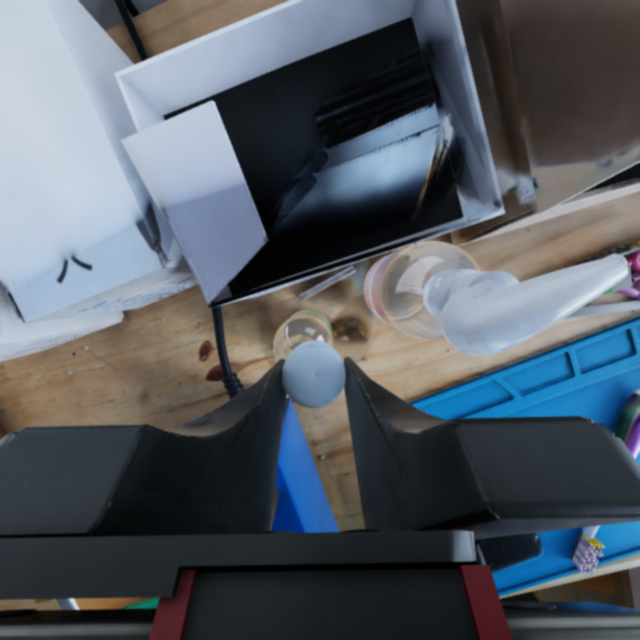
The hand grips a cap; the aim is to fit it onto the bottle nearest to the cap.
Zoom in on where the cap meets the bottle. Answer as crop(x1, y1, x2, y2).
crop(240, 280, 400, 440)
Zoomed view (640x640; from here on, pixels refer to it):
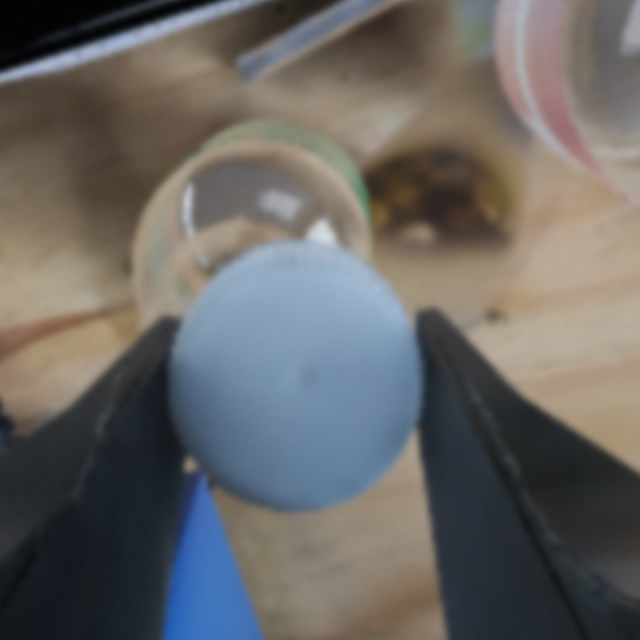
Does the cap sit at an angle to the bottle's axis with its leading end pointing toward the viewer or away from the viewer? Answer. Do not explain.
away
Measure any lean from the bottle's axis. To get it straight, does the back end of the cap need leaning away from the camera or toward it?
Away from the camera
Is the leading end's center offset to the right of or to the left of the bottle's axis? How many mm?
10.7 mm right
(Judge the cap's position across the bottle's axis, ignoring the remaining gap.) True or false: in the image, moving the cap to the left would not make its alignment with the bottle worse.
True
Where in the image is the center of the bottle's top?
(226, 330)
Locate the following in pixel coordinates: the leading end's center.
(298, 351)
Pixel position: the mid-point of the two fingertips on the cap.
(296, 302)
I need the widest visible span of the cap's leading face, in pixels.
225
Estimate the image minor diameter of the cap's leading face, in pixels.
223
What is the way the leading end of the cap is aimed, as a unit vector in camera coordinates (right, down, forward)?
[0.00, -0.02, 1.00]
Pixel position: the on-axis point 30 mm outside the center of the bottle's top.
(199, 405)
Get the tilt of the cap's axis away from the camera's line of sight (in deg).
11
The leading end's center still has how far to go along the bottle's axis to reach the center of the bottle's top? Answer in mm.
6.3 mm
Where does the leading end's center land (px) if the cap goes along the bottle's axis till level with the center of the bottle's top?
(300, 337)
